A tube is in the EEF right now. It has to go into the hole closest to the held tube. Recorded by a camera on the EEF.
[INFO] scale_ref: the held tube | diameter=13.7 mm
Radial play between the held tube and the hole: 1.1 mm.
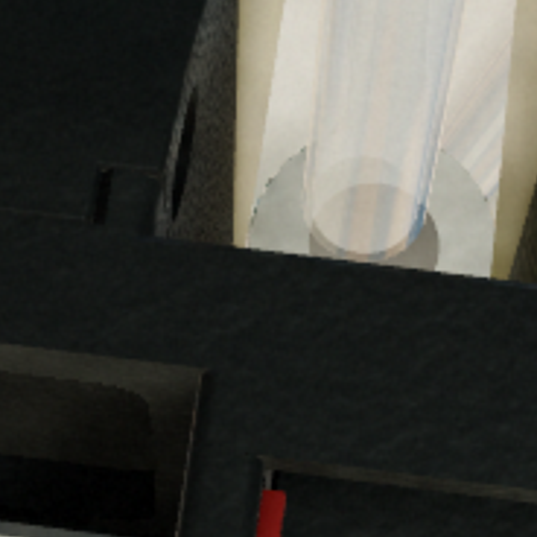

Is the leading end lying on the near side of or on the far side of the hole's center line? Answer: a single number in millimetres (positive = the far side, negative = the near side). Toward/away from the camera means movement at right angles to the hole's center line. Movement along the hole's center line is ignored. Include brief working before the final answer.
Leading end at (364, 204), hole at (374, 244)
Gap along the axis ≈ 25.8 mm
Pushed straight in, it lands at (350, 274)
Its miss has a component of 33.8 px to the near side
Scale that way ≈ 7.87 px/mm
Offset = 33.8 / 7.87 = 4.3 mm
Answer: -4.3
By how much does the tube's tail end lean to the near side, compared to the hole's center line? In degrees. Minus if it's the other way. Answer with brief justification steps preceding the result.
If it were straight, the tube would be seen about 19° from end-on
It's seen about 24° from end-on
Its tail end leans 24 - 19 = 5° to the far side, so its leading end points to the near side
Answer: -5
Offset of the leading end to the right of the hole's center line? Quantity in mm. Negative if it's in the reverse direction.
-2.0
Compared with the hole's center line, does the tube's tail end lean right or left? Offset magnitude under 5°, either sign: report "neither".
neither
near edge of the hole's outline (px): (361, 306)
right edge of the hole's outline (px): (438, 257)
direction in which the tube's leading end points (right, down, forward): [-0.02, 0.37, 0.93]
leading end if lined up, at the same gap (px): (389, 172)
